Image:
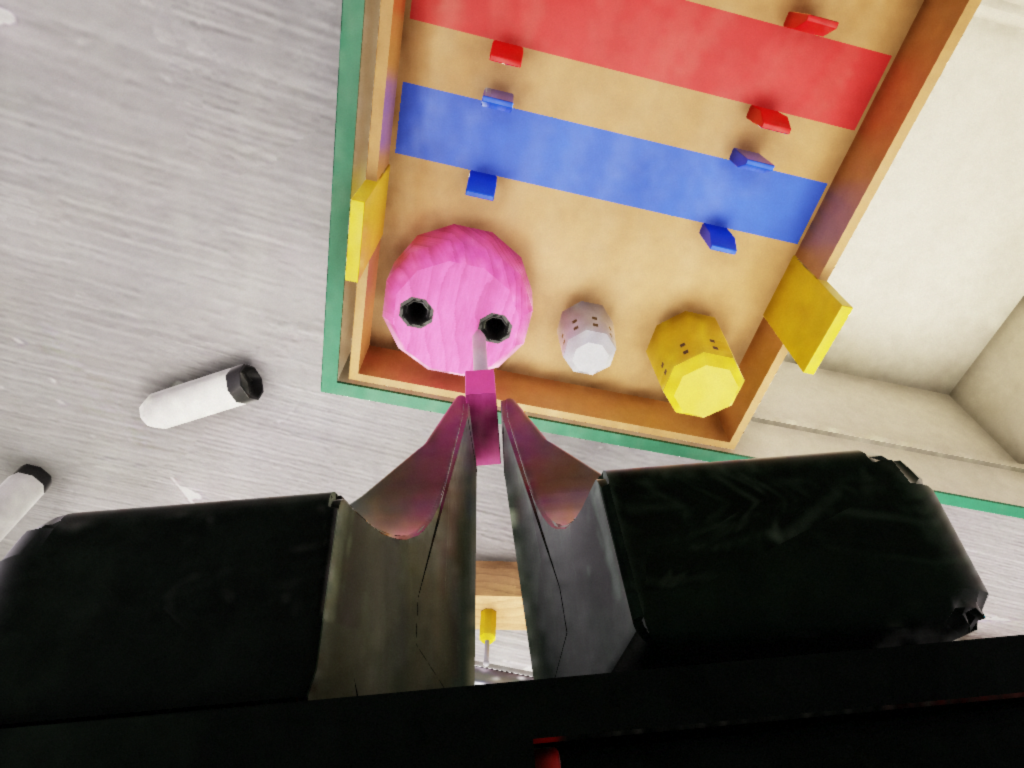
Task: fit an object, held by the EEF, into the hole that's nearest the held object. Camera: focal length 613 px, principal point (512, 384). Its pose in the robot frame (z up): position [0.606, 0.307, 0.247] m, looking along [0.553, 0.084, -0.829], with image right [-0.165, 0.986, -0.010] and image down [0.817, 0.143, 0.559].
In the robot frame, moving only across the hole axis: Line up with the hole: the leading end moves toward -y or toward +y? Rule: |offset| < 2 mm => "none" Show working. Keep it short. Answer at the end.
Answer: Move to the right ≈ 4.8 mm, along [-0.06, 1.00, 0.00]
Move away from the viewer ≈ -0.6 mm, along [1.00, 0.06, 0.00]
y: 4.8 × 1.0 + -0.6 × 0.06 = 4.8 mm
Answer: +y
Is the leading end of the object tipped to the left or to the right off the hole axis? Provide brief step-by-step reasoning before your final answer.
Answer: Leading end at (478, 331)
30 mm back along its center line: (481, 388)
If it were straight, that would be at (472, 387)
The difference has a component of 9.4 px to the right
At about 3.83 px/mm, that's 9.4 / 3.83 = 2.5 mm
Its tail end leans asin(2.5 / 30) = 5° that way, so its leading end points to the left
Answer: Left
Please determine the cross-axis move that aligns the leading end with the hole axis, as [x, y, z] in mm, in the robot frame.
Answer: [-0.9, 4.8, 0.0]
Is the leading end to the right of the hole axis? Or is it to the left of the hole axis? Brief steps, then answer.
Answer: Leading end at (478, 331), hole at (494, 328)
Gap along the axis ≈ 1.7 mm
Pushed straight in, it lands at (478, 328)
Its miss has a component of 15.9 px to the left
Scale that way ≈ 3.29 px/mm
Offset = 15.9 / 3.29 = 4.8 mm
Answer: Left
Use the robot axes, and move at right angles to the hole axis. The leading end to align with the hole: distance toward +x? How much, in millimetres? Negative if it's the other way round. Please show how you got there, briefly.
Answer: Move to the right ≈ 4.8 mm, along [-0.06, 1.00, 0.00]
Move away from the viewer ≈ -0.6 mm, along [1.00, 0.06, 0.00]
x: 4.8 × -0.06 + -0.6 × 1.0 = -0.9 mm
Answer: -0.9
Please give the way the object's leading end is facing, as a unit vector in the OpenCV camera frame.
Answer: [-0.07, -0.56, 0.82]
